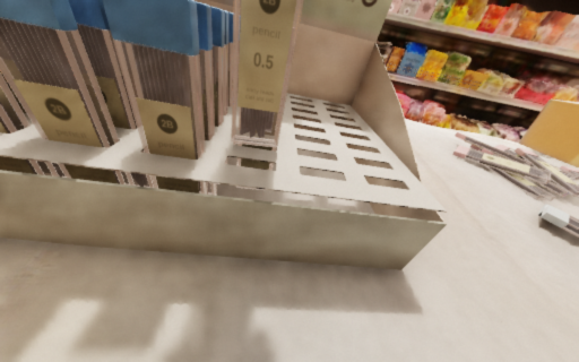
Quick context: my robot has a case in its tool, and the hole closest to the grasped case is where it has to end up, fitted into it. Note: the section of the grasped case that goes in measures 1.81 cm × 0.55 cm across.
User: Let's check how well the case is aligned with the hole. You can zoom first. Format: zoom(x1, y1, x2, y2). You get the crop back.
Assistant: zoom(140, 0, 350, 210)
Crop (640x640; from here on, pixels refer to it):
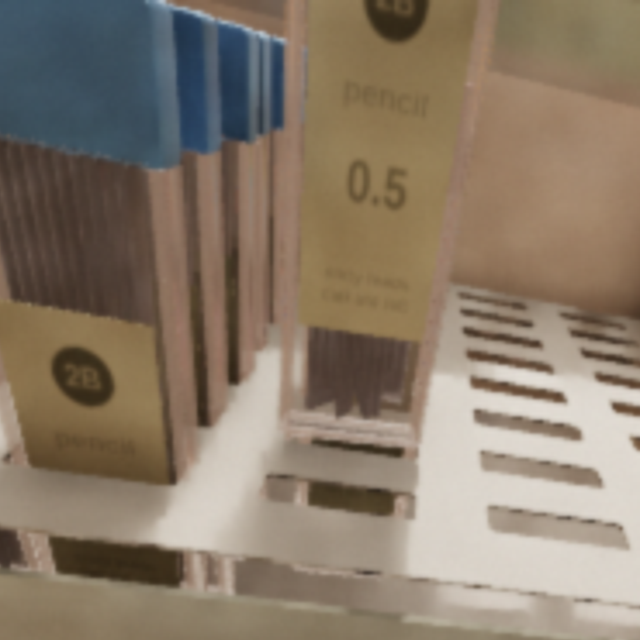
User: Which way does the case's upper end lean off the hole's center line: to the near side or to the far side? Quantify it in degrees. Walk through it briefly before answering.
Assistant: If it were straight, the case would be seen about 63° from end-on
It's seen about 61° from end-on
Its upper end leans 63 - 61 = 2° to the near side, so its bottom points to the far side
Answer: Near side, 2°
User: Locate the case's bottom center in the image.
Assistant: [350, 433]
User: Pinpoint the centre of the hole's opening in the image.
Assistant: [353, 440]
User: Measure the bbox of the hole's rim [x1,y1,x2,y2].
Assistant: [283, 422, 418, 459]
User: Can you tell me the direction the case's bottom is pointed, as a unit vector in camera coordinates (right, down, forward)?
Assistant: [-0.20, 0.77, 0.61]
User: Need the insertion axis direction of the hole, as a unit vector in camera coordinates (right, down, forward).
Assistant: [-0.19, 0.78, 0.59]
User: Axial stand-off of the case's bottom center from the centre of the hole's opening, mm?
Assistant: 1.1 mm
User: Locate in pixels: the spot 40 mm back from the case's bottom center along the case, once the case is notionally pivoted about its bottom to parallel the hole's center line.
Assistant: [388, 50]
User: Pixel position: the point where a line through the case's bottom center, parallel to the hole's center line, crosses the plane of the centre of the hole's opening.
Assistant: [349, 440]
